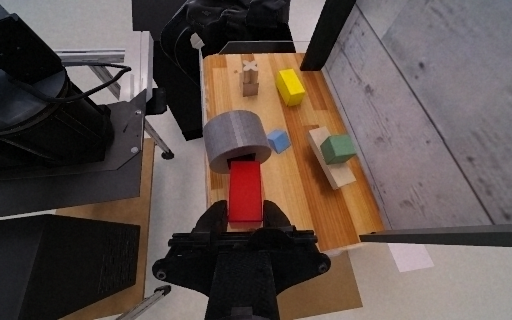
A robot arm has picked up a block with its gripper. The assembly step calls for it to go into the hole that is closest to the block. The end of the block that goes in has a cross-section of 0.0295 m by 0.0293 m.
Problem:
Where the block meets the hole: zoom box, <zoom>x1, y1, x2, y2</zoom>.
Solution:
<zoom>170, 130, 300, 260</zoom>
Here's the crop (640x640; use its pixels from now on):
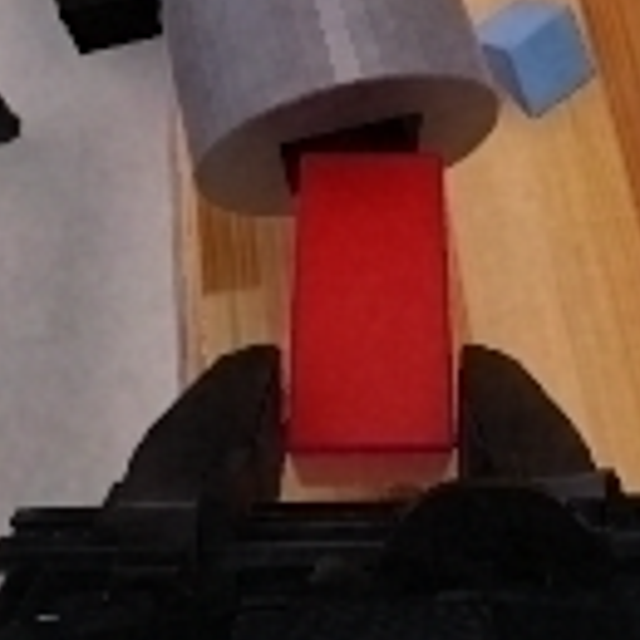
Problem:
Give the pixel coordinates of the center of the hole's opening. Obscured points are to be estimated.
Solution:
(352, 155)
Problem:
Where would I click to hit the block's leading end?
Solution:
(372, 186)
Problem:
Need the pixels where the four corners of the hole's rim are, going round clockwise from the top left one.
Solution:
(278, 144), (423, 110), (415, 165), (290, 195)
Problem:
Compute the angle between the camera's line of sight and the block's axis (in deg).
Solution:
61 degrees
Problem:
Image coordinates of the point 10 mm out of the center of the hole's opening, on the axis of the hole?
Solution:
(364, 197)
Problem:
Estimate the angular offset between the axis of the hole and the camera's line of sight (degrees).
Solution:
68 degrees
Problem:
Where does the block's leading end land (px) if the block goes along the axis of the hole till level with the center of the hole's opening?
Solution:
(364, 158)
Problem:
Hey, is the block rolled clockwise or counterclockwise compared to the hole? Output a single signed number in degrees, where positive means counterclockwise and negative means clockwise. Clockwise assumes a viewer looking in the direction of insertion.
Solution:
0
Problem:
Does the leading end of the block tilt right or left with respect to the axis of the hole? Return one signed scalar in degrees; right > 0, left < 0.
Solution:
14
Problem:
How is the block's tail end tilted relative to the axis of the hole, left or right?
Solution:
left
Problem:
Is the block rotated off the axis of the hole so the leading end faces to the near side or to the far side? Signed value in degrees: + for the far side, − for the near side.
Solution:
10
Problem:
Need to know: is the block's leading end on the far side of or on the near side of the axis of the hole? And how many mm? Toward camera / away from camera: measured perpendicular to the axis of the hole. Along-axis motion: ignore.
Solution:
Hard to tell from this view: probably between 5.0 mm to the near side and 7.0 mm to the far side. I'd look again from closer, or from another side.
